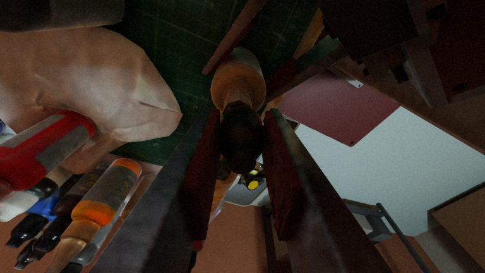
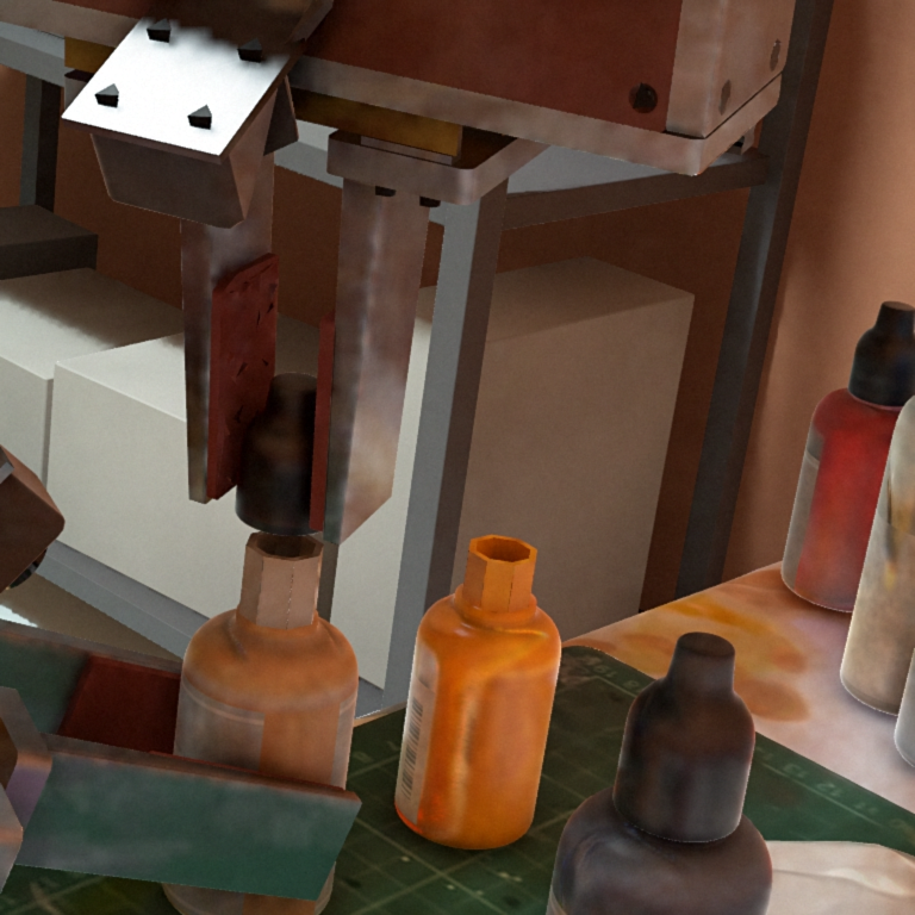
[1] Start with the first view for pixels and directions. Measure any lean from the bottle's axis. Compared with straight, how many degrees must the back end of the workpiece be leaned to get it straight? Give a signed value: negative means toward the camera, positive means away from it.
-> +3°
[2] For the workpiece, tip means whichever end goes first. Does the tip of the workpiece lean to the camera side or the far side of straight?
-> It leans to the far side, by 3°.
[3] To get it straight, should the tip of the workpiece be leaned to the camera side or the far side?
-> Lean it 3° to the camera side.
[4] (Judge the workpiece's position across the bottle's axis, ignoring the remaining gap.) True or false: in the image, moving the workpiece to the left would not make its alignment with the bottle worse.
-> True
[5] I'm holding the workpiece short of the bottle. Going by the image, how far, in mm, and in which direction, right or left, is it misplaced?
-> 1.7 mm, right
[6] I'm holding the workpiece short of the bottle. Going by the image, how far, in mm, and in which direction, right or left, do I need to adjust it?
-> 1.7 mm, left
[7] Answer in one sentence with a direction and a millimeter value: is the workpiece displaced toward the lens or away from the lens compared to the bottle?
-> It is displaced 2.6 mm away from the lens.
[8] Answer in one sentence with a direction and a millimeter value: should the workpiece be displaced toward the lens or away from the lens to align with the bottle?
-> It should be displaced 2.6 mm toward the lens.
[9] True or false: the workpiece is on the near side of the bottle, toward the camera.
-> False
